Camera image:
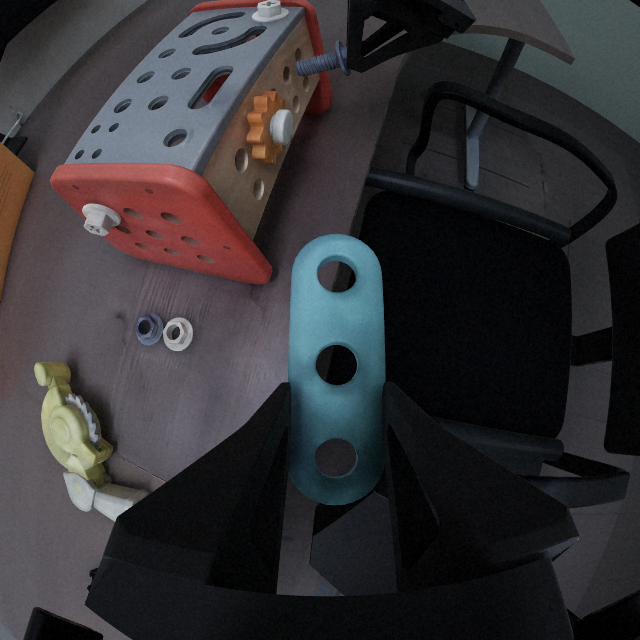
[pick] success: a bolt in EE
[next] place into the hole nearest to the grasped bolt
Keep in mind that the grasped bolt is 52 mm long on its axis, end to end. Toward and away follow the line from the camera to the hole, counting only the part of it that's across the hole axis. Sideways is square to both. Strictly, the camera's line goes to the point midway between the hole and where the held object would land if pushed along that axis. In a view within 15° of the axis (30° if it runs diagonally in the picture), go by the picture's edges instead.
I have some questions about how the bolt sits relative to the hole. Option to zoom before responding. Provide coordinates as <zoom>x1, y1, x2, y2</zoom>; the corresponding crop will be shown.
<zoom>270, 30, 370, 130</zoom>
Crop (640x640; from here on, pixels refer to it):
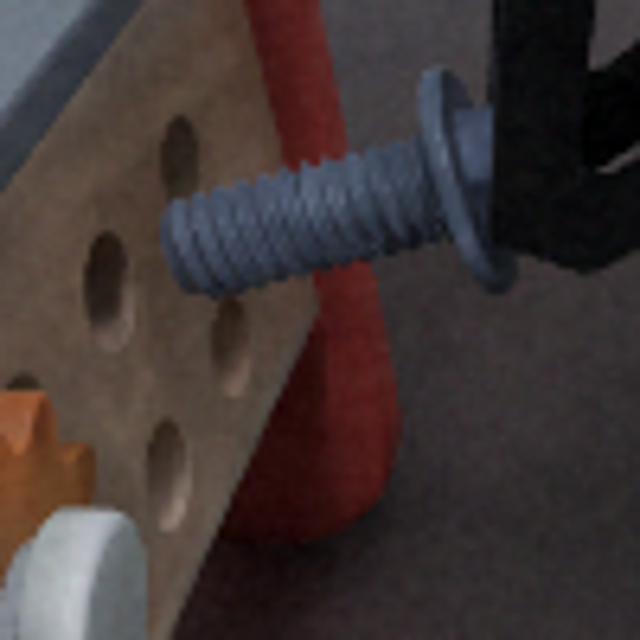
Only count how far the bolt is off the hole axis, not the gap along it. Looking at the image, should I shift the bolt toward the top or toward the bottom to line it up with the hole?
Shift it toward the bottom of the image.
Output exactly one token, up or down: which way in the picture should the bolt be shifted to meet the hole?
down
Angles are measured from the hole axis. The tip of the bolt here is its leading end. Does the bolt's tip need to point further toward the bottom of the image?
No
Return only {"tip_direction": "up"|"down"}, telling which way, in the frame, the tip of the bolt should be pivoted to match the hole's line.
{"tip_direction": "up"}
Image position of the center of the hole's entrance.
x=110, y=291
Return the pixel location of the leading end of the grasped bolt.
x=178, y=250
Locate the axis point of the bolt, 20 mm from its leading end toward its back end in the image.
x=320, y=212
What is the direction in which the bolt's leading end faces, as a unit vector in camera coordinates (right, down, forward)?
[-0.93, 0.01, 0.36]
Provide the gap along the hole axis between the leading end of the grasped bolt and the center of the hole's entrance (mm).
8.5
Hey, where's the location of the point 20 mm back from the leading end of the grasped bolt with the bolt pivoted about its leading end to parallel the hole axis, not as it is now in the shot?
x=323, y=244
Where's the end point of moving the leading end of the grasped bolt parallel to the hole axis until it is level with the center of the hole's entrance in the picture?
x=118, y=254
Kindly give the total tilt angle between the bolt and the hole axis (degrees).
14
